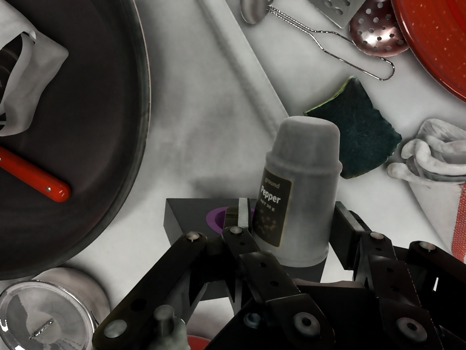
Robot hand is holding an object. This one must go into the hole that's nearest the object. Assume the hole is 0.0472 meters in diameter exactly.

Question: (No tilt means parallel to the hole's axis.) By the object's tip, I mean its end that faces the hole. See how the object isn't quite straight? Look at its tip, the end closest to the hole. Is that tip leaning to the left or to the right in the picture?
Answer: Right
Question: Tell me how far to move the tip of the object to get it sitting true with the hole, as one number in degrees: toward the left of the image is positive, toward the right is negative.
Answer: 2°
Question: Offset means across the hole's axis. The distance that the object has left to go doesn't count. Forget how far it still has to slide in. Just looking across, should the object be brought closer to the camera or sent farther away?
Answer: farther away
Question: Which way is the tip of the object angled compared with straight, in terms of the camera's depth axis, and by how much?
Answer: Away from the camera, 8°
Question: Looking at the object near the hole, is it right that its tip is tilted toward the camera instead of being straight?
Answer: No
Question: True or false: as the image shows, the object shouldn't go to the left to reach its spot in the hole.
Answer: False
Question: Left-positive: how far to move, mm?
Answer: 26 mm
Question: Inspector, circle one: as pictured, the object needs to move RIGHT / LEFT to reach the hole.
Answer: Left
